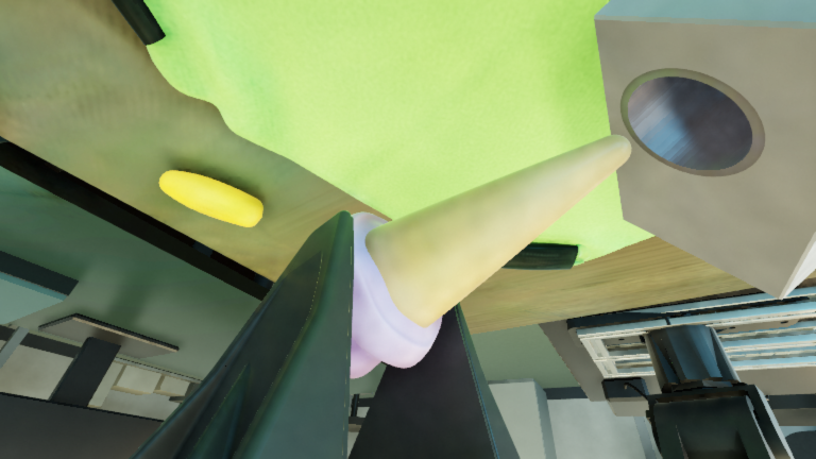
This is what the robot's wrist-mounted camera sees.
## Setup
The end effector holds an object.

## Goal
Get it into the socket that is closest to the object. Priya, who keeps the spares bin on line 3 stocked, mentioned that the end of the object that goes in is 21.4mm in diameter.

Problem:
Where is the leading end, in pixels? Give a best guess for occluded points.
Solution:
[628, 141]

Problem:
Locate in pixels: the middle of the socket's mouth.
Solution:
[681, 126]

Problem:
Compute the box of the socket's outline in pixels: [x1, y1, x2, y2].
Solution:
[627, 76, 752, 170]

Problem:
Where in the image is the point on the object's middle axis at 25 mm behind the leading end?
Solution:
[511, 210]

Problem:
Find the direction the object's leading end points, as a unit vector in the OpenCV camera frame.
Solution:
[0.77, -0.50, -0.40]

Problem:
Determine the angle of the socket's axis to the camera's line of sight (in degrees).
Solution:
53

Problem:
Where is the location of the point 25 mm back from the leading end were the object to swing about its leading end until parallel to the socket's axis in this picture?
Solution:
[531, 231]

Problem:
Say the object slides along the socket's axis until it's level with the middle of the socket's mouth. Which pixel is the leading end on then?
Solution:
[668, 105]

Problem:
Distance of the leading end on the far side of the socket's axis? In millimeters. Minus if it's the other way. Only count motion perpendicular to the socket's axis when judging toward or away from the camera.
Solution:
-2.4

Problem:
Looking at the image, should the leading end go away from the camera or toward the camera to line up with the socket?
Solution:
Away

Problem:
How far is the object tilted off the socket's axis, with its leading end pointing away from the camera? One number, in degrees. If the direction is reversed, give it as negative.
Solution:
-21

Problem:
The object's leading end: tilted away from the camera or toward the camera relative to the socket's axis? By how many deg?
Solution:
21 deg toward
